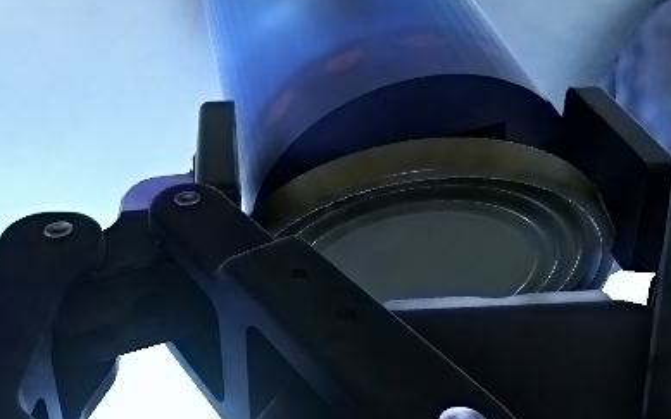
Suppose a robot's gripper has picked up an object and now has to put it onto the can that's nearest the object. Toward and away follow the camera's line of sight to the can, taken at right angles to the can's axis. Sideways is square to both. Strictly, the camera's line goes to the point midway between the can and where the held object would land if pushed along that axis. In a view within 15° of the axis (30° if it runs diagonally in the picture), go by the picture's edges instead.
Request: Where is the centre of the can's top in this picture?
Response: x=416, y=213
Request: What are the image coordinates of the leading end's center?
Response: x=413, y=260
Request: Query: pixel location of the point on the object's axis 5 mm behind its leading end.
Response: x=418, y=282
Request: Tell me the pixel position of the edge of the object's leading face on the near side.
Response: x=360, y=149
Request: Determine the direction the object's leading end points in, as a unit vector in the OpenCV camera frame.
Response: [-0.07, -0.73, 0.68]
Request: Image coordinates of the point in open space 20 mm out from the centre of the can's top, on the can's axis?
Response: x=447, y=285
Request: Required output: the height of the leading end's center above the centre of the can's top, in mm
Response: 15 mm
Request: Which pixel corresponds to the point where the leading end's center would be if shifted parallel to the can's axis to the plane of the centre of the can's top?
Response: x=392, y=208
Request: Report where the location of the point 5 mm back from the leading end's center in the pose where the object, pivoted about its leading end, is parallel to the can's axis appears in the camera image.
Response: x=421, y=279
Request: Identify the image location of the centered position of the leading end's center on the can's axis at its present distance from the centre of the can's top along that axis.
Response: x=439, y=265
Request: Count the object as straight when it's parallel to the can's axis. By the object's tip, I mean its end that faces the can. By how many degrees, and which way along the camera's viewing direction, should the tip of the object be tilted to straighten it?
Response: 6.2° away from the camera
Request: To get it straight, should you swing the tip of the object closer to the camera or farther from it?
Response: farther
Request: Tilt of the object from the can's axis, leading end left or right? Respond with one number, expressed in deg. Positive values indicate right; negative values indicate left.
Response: 9.2
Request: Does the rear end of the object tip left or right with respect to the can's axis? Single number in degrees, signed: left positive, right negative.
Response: 9.2
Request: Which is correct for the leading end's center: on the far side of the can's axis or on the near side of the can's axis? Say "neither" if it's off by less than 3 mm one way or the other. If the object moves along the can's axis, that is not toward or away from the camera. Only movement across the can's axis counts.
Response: near side
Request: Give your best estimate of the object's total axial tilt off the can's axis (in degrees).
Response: 11.1°
